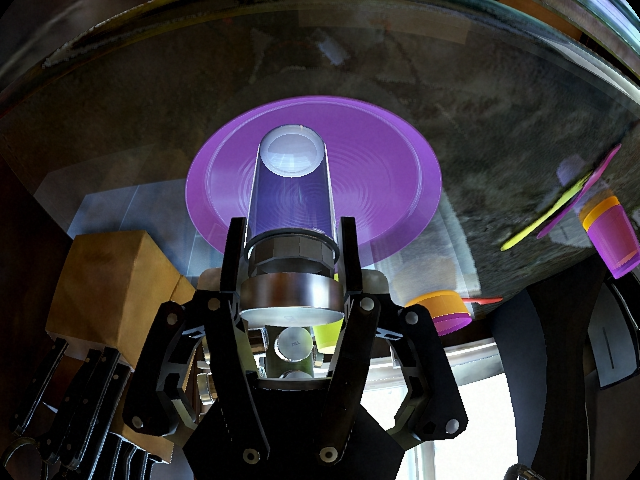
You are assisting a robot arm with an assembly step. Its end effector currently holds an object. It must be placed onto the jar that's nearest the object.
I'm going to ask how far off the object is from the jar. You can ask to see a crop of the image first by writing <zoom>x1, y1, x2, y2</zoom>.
<zoom>220, 220, 370, 370</zoom>
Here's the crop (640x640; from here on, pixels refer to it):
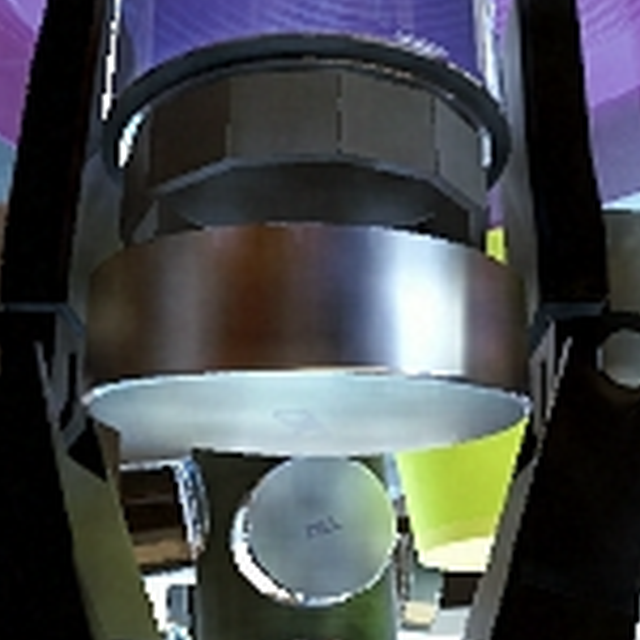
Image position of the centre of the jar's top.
(306, 247)
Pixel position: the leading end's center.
(307, 299)
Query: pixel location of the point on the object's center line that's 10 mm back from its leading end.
(306, 396)
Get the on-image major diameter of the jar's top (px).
369
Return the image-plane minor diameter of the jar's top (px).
167
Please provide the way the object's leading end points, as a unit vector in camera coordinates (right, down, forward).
[-0.03, -0.89, 0.46]
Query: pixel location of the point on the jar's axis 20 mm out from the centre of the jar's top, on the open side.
(310, 438)
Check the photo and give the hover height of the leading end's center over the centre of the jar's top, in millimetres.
4.9
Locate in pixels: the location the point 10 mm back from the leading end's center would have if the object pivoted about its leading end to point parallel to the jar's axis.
(309, 393)
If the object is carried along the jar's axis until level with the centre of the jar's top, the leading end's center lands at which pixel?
(306, 254)
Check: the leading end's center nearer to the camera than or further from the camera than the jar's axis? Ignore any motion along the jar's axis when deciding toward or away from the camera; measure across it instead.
Further
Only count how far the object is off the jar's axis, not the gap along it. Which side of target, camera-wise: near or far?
Far.
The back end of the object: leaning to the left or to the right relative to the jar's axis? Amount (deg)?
1 degree left
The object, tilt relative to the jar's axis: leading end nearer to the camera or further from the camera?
Nearer
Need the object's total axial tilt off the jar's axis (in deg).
7
